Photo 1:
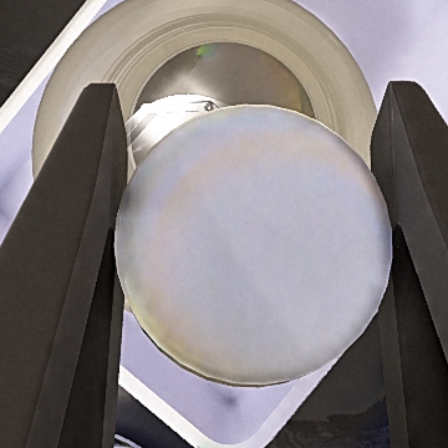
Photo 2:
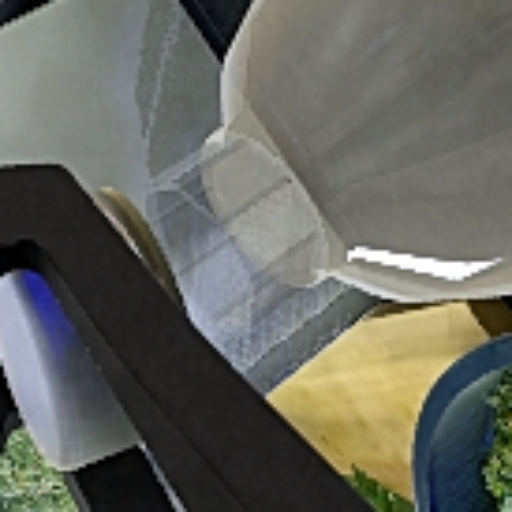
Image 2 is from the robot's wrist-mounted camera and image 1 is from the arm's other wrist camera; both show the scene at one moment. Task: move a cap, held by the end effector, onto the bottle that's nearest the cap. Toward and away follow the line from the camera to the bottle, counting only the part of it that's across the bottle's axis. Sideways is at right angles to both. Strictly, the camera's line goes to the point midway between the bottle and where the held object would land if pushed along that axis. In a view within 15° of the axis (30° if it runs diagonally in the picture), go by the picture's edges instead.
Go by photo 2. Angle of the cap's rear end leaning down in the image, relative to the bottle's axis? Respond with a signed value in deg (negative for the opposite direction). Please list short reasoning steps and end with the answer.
Leading end at [144, 308]
10 mm back along its center line: [75, 332]
If it were straight, that would be at [85, 349]
The difference has a component of 19.2 px up in the image
At about 8.18 px/mm, that's 19.2 / 8.18 = 2.3 mm
Its rear end leans asin(2.3 / 10) = 13° that way, so its leading end points down in the image
Answer: -13
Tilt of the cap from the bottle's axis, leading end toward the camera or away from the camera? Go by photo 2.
Toward
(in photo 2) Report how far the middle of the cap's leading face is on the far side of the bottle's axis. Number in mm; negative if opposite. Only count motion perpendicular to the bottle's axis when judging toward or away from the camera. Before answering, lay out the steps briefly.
Leading end at [144, 308], bottle at [193, 254]
Gap along the axis ≈ 16.7 mm
Pushed straight on, it lands at [234, 245]
Its miss has a component of 38.5 px toward the camera
Scale that way ≈ 3.17 px/mm
Offset = 38.5 / 3.17 = 12.1 mm
Answer: -12.1
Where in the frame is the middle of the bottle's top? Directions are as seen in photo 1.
[180, 182]
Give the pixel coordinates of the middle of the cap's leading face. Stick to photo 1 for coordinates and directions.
[248, 250]
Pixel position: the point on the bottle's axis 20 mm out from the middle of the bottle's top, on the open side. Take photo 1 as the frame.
[167, 195]
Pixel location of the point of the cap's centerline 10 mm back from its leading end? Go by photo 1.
[250, 243]
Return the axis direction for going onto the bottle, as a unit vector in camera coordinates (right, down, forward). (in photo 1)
[0.04, 0.01, 1.00]
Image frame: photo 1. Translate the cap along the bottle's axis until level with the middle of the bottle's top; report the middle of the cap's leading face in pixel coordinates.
[247, 231]
